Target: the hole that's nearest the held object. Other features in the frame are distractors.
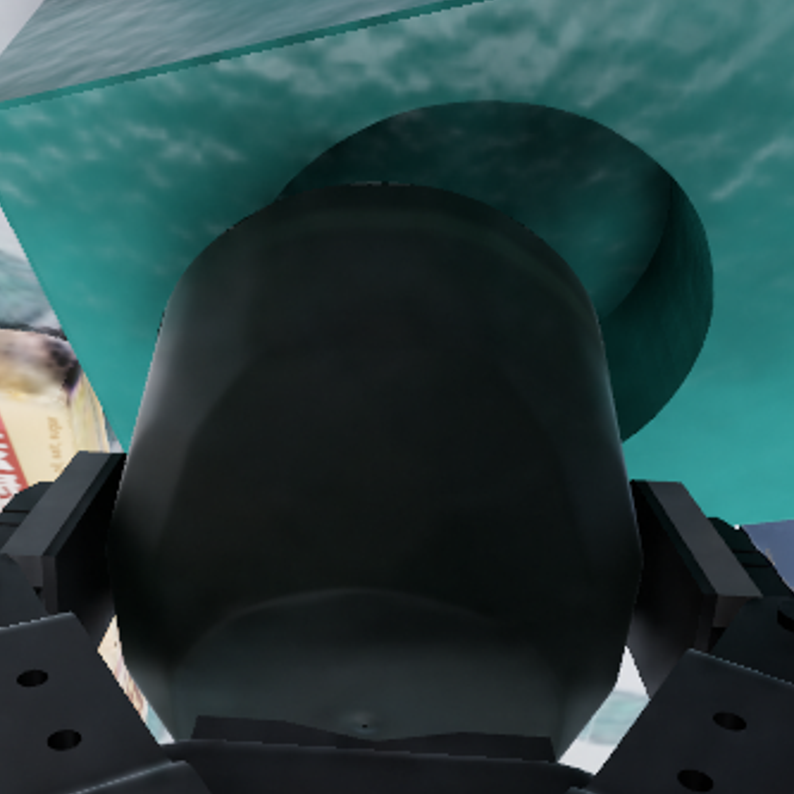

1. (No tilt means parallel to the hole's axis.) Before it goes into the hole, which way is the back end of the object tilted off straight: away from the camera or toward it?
The back end is tilted 3° toward the camera.
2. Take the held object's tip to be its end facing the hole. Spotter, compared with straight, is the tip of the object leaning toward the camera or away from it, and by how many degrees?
Away from the camera, 3°
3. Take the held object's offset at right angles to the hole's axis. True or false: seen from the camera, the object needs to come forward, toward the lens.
True
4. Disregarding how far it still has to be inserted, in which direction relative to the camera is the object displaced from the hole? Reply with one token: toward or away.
away
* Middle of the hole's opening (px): (470, 324)
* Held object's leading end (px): (377, 390)
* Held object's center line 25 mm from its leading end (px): (373, 486)
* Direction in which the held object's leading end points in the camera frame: [0.06, -0.61, 0.79]
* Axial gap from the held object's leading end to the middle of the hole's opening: 11.1 mm
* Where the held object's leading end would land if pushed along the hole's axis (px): (378, 351)
